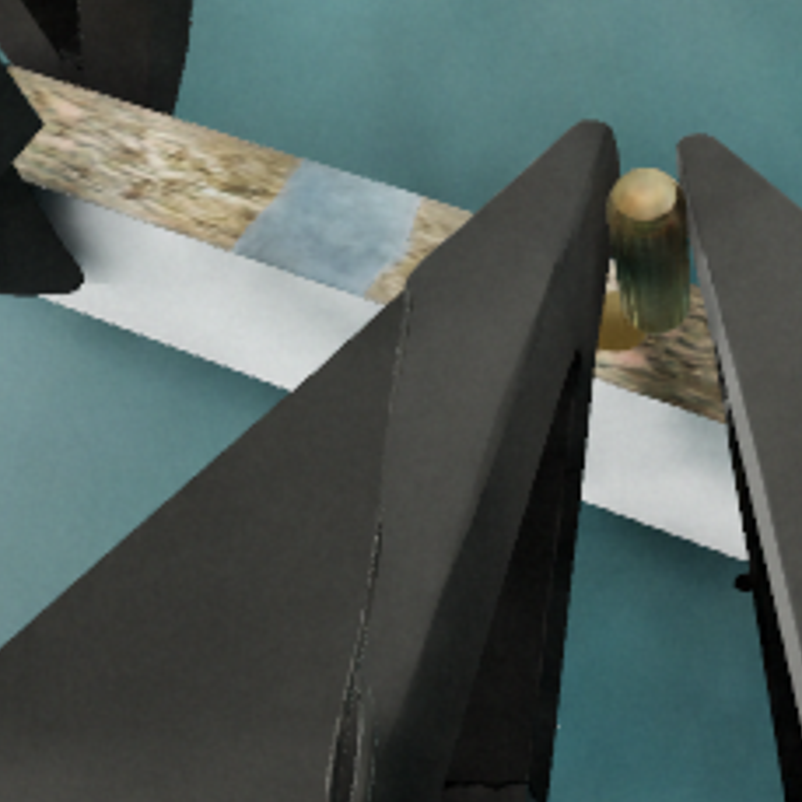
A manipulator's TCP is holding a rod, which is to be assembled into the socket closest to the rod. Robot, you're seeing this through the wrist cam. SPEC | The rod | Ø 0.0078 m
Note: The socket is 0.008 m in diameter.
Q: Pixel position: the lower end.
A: (656, 311)
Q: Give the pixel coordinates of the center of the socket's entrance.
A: (616, 321)
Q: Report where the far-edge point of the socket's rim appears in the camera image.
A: (614, 291)
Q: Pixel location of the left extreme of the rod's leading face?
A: (625, 314)
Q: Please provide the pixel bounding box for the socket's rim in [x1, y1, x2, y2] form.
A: [582, 291, 650, 352]
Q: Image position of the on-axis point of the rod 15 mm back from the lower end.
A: (650, 244)
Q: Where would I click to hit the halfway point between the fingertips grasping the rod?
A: (646, 173)
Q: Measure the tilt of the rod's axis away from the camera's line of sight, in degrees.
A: 27
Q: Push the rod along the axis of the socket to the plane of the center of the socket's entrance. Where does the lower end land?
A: (658, 334)
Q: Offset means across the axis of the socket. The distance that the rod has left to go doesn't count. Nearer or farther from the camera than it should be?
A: nearer
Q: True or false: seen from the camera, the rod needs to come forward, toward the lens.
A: False
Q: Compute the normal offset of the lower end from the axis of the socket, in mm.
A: 5
